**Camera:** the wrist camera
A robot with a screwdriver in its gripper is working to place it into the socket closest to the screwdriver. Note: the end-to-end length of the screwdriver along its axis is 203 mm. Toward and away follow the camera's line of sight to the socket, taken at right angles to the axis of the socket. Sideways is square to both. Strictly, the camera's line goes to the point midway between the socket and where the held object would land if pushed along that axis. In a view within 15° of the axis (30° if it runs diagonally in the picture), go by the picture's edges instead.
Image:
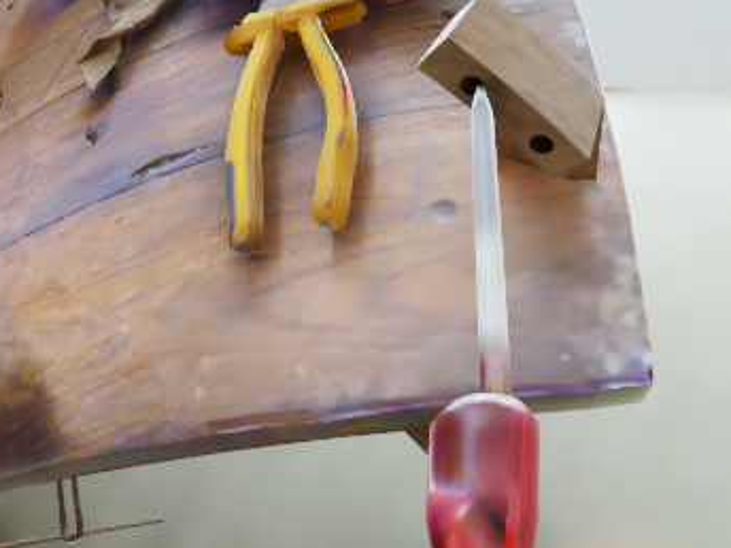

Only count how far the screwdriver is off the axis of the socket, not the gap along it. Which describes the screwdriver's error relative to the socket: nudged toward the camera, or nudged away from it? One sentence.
It's nudged toward the camera.
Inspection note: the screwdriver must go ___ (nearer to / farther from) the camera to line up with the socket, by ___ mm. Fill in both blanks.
Farther from, 1.6 mm
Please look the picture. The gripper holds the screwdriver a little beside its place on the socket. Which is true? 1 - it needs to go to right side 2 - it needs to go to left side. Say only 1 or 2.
2
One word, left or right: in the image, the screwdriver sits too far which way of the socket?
right
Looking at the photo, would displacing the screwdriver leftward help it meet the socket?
Yes
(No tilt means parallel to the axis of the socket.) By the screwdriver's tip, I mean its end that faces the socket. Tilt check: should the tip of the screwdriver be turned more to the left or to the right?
right
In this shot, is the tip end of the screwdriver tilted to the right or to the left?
It's tilted to the left.
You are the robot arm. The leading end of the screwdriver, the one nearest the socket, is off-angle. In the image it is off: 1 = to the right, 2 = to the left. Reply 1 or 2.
2
